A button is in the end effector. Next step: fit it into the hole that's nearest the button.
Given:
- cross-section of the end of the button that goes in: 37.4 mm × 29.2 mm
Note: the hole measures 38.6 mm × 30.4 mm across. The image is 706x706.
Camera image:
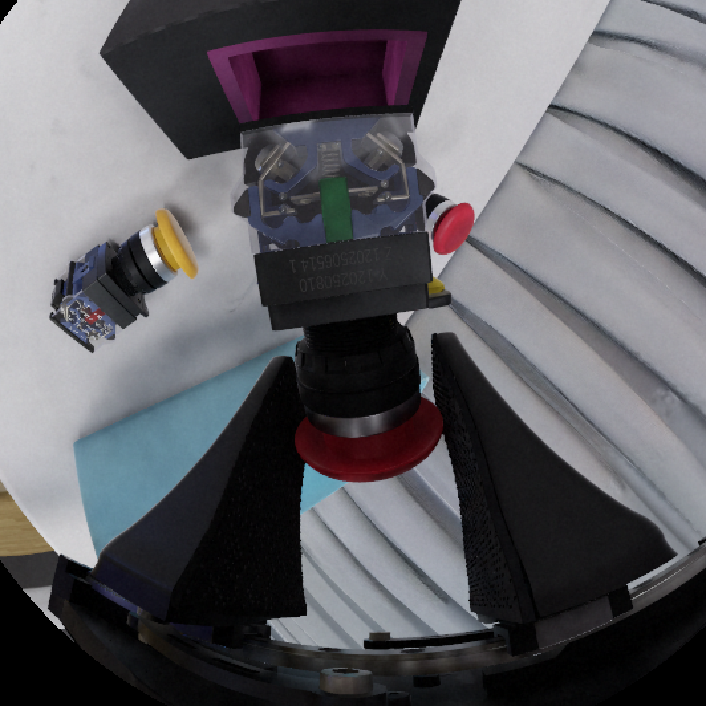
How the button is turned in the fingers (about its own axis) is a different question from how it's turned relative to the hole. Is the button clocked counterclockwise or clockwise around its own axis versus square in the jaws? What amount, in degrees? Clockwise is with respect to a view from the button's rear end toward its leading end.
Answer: clockwise, 11°
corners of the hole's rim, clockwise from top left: (227, 57), (407, 40), (390, 119), (257, 131)
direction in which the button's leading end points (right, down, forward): [-0.12, -0.98, -0.19]
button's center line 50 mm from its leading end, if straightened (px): (348, 368)
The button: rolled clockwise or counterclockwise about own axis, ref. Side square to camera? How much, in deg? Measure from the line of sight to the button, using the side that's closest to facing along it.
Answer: clockwise, 1°
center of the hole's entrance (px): (320, 88)
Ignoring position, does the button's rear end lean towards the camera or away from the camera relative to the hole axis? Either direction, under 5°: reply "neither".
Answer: away
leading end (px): (326, 133)
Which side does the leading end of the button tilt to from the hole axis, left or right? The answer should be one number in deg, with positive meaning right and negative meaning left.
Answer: -2
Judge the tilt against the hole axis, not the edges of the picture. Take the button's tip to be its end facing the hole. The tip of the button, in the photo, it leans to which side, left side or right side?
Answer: left
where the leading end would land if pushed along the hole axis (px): (323, 86)
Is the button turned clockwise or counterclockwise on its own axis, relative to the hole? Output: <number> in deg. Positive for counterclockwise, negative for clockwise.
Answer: -1
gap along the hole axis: 15 mm
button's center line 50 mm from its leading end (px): (354, 351)
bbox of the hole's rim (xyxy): [227, 40, 407, 131]
